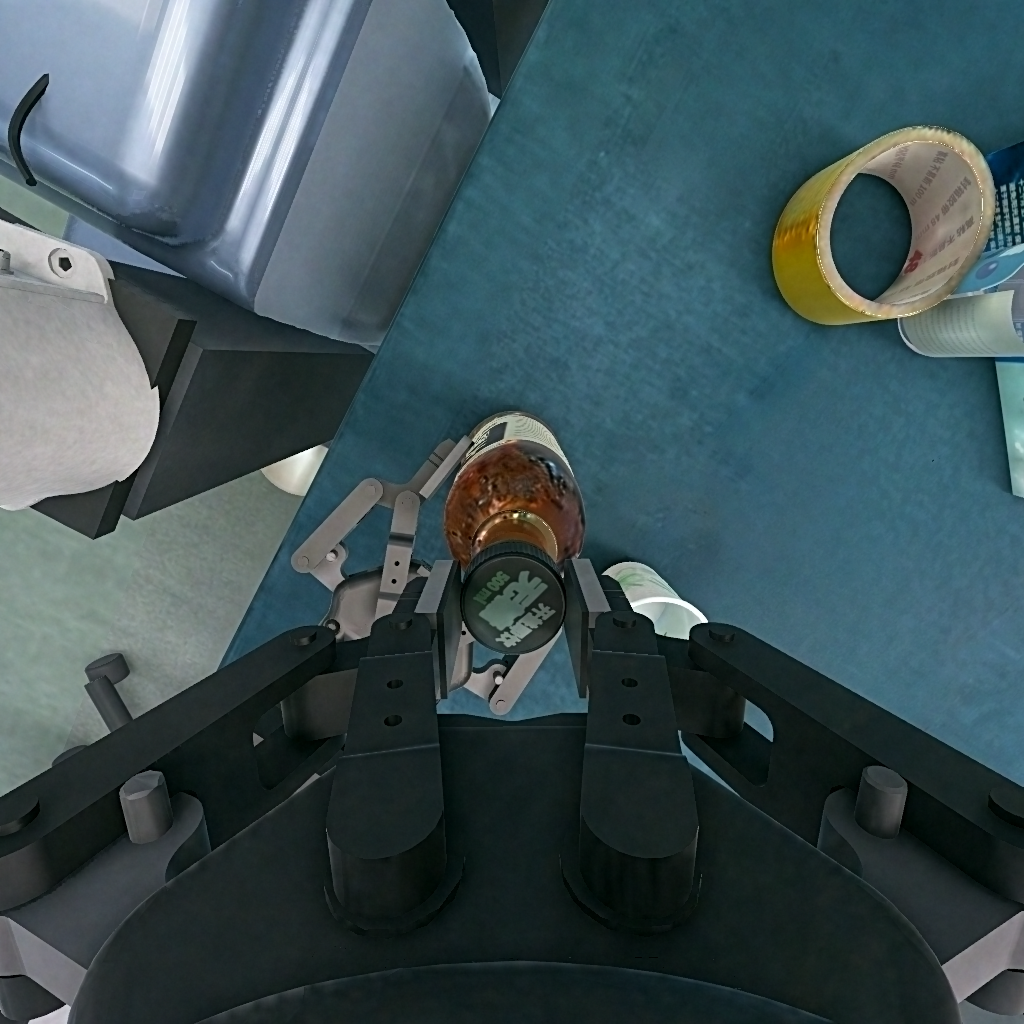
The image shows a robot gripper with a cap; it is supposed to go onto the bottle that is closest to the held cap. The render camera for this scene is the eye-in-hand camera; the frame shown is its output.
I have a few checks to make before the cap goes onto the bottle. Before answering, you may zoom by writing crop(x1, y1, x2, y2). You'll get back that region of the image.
crop(400, 490, 570, 660)
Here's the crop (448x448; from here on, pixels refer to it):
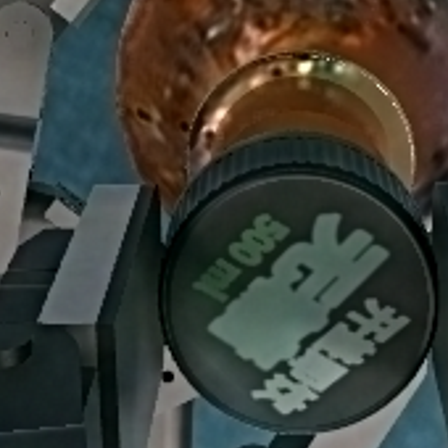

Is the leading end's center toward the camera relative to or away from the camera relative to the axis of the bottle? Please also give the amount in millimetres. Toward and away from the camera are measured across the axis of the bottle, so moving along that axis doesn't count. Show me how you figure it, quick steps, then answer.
Leading end at (296, 258), bottle at (300, 200)
Gap along the axis ≈ 24.8 mm
Pushed straight on, it lands at (301, 182)
Its miss has a component of 17.5 px toward the camera
Scale that way ≈ 7.0 px/mm
Offset = 17.5 / 7.0 = 2.5 mm
Answer: 2.5 mm toward

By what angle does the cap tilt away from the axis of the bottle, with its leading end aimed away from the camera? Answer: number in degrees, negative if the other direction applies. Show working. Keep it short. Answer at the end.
If it were straight, the cap would be seen about 24° from end-on
It's seen about 17° from end-on
Its rear end leans 24 - 17 = 7° toward the camera, so its leading end points away from the camera
Answer: 7

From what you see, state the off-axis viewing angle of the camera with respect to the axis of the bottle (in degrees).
21

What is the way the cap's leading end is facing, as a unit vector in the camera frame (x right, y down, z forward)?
[0.00, -0.16, 0.99]
